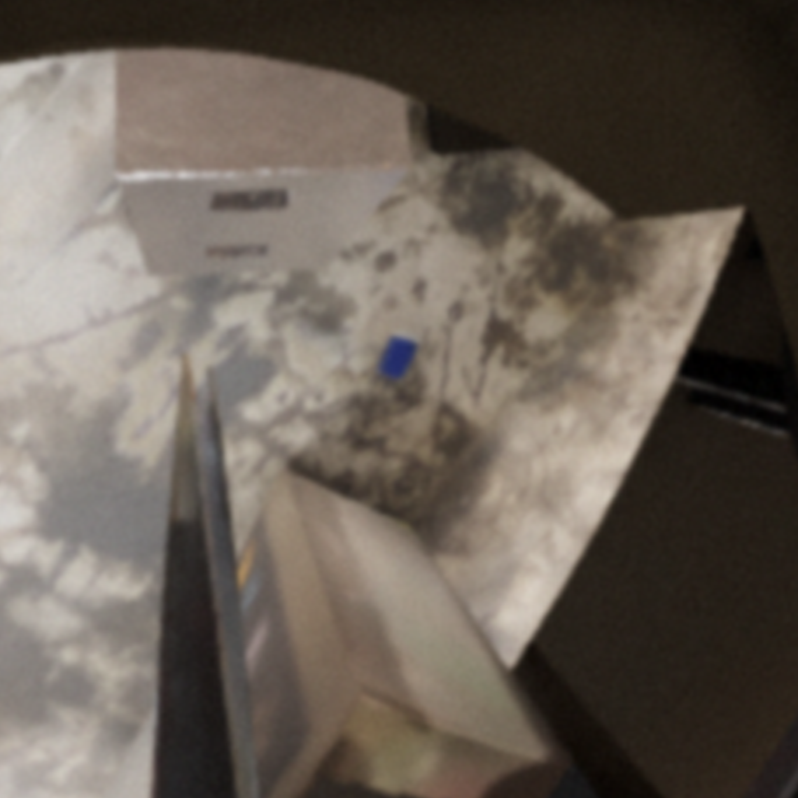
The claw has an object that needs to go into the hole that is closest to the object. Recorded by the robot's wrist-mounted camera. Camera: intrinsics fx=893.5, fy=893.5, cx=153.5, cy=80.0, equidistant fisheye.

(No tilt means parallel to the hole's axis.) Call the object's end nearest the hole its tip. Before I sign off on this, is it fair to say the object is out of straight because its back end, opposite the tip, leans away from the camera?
No
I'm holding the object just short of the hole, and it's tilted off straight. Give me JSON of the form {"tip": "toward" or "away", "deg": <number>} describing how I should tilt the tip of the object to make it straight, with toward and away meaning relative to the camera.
{"tip": "toward", "deg": 8}
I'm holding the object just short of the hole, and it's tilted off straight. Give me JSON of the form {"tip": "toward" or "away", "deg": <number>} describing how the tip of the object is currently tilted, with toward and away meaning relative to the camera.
{"tip": "away", "deg": 8}
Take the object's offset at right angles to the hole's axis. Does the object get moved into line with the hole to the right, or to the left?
right
